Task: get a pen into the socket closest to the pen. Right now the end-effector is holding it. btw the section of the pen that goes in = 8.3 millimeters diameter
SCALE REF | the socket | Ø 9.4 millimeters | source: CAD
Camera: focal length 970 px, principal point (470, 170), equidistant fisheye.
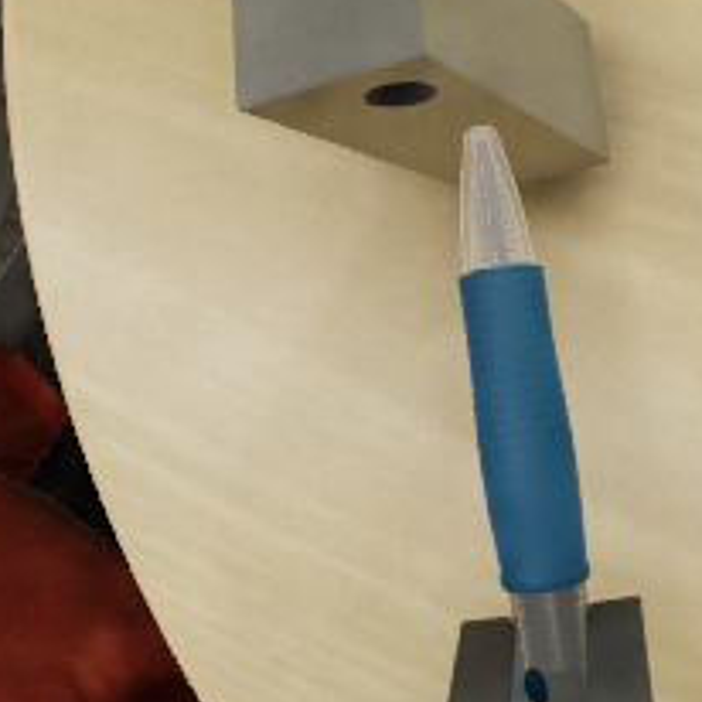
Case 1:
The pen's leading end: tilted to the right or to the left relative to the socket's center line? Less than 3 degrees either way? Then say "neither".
neither
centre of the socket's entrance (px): (400, 95)
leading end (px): (479, 129)
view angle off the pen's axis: 74 degrees
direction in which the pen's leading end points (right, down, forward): [-0.15, -0.96, 0.23]
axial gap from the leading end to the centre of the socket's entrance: 4.8 mm
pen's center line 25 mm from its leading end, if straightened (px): (504, 324)
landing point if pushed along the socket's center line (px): (474, 94)
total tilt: 2 degrees
